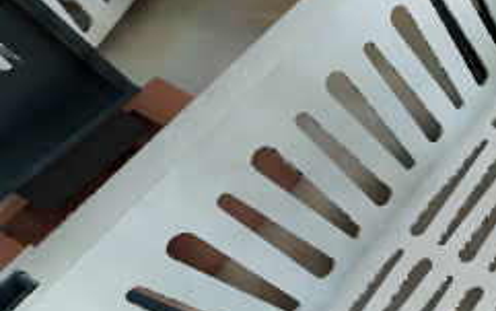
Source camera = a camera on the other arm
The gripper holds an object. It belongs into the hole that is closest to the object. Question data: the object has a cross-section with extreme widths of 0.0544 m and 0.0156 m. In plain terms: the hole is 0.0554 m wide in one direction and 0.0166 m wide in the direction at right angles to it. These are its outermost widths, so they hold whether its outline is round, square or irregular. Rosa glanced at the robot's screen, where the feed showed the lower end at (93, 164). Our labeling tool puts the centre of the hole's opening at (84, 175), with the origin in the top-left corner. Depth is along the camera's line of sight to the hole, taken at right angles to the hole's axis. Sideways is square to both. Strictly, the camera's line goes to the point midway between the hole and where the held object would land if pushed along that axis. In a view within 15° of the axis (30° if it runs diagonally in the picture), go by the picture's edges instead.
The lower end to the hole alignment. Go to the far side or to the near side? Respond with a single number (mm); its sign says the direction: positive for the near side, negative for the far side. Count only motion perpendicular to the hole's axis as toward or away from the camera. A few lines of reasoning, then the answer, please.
Lower end at (93, 164), hole at (84, 175)
Gap along the axis ≈ 4.1 mm
Pushed straight in, it lands at (102, 170)
Its miss has a component of 9.1 px to the near side
Scale that way ≈ 2.21 px/mm
Offset = 9.1 / 2.21 = 4.1 mm
Answer: -4.1

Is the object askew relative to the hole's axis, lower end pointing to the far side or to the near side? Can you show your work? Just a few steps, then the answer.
Lower end at (93, 164)
20 mm back along its center line: (47, 133)
If it were straight, that would be at (42, 133)
The difference has a component of 3.7 px to the near side
At about 2.37 px/mm, that's 3.7 / 2.37 = 1.6 mm
Its back end leans asin(1.6 / 20) = 5° that way, so its lower end points to the far side
Answer: Far side

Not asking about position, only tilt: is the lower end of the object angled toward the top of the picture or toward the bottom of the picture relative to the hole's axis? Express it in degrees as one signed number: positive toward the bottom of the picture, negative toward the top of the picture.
2

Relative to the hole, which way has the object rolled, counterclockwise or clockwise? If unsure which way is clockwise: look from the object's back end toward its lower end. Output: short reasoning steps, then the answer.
Across its lower end, its midline runs from (41, 206) to (141, 125)
Matched to the hole, that would run from (42, 207) to (139, 124)
So it's rolled about 2° clockwise
Answer: Clockwise

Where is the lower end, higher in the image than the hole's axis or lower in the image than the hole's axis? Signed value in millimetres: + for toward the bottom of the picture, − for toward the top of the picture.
-4.5

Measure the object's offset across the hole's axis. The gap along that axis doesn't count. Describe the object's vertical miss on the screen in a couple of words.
Too far up

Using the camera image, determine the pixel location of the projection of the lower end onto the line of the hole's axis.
(74, 169)
